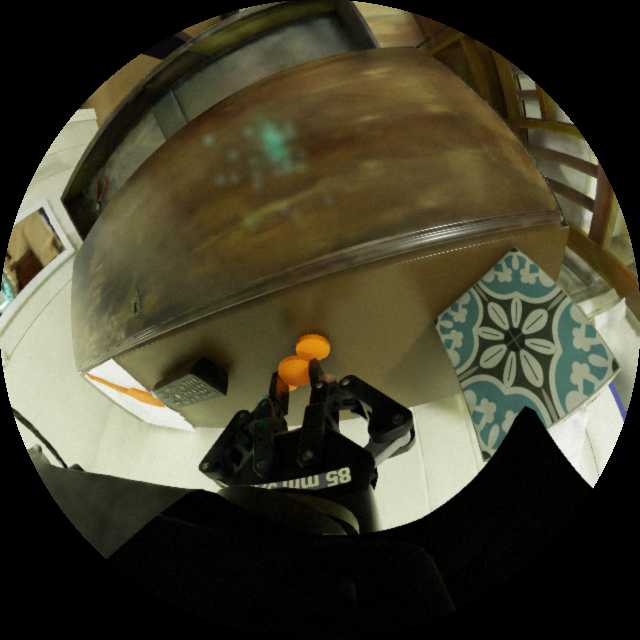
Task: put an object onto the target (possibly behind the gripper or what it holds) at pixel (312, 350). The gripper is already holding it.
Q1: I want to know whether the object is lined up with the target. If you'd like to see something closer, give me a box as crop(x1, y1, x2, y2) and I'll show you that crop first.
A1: crop(250, 310, 360, 420)
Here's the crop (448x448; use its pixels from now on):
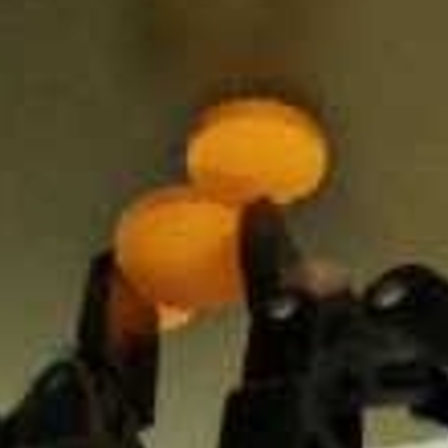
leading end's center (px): (188, 240)
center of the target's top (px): (255, 166)
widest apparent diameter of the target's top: 138 px
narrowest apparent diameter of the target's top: 87 px
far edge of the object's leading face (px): (188, 291)
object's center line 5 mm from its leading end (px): (189, 255)
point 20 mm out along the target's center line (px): (252, 236)
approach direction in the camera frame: [0.01, -0.68, 0.74]
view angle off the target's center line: 51°
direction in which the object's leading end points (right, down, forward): [-0.12, -0.49, 0.86]
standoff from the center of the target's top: 21 mm
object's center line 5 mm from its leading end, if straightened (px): (186, 259)
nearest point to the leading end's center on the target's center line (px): (252, 240)
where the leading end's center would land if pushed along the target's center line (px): (195, 166)
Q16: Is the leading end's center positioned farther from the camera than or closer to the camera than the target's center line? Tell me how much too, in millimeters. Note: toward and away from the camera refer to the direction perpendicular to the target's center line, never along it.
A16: farther, 2 mm
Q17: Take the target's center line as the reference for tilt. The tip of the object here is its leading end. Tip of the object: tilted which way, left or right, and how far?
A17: 6° to the left
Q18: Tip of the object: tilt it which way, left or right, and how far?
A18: 6° to the right
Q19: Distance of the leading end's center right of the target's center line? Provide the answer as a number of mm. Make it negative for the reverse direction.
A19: -14
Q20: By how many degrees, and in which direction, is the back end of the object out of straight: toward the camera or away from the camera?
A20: 14°, toward the camera
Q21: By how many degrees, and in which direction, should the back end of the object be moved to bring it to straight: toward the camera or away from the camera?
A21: 14°, away from the camera
